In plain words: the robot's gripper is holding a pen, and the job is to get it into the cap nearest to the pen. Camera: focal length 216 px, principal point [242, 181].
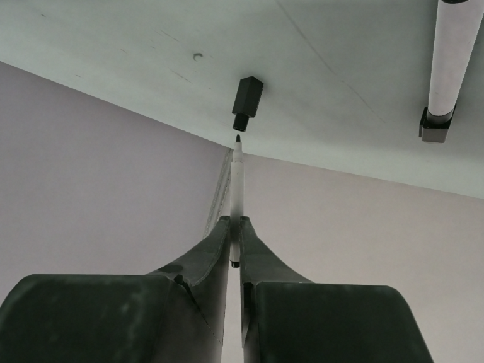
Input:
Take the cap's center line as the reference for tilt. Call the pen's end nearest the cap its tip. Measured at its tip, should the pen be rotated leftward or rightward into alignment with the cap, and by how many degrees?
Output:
Rightward, 14°
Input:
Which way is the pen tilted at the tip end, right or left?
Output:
Left
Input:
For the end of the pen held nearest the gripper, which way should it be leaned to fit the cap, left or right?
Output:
left
